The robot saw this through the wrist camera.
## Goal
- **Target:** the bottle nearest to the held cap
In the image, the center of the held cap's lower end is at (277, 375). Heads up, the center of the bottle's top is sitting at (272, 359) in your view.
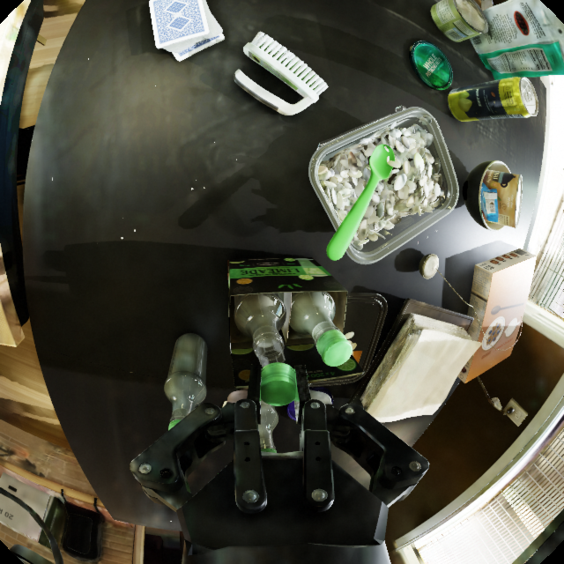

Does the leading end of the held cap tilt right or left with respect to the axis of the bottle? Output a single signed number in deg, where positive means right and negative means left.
9
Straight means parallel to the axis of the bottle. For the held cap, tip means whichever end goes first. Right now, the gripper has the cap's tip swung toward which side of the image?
Right
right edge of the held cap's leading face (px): (295, 372)
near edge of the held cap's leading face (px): (273, 362)
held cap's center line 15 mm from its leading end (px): (278, 391)
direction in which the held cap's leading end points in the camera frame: [-0.04, -0.39, 0.92]
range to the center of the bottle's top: 19.8 cm
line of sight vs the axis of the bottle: 40°
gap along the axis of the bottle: 18.8 mm
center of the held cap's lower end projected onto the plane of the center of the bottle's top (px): (272, 359)
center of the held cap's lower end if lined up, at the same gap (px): (276, 376)
